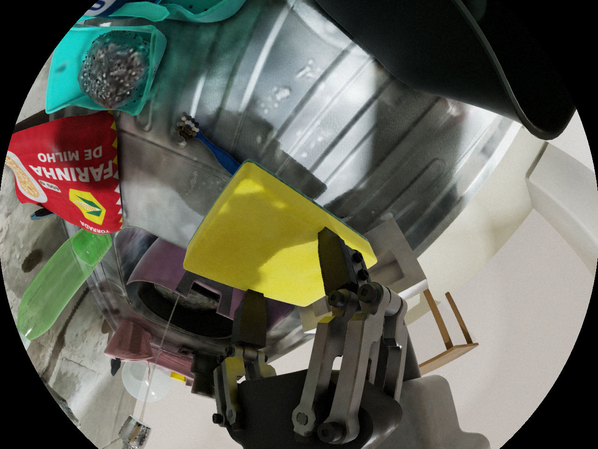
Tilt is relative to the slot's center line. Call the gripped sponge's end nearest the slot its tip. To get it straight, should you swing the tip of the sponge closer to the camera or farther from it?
farther
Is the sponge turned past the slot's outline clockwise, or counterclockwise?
counterclockwise
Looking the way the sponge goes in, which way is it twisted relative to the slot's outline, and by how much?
Counterclockwise, 1.8°
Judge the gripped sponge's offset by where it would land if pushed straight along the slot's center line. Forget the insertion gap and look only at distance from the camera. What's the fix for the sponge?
Move it toward the camera.
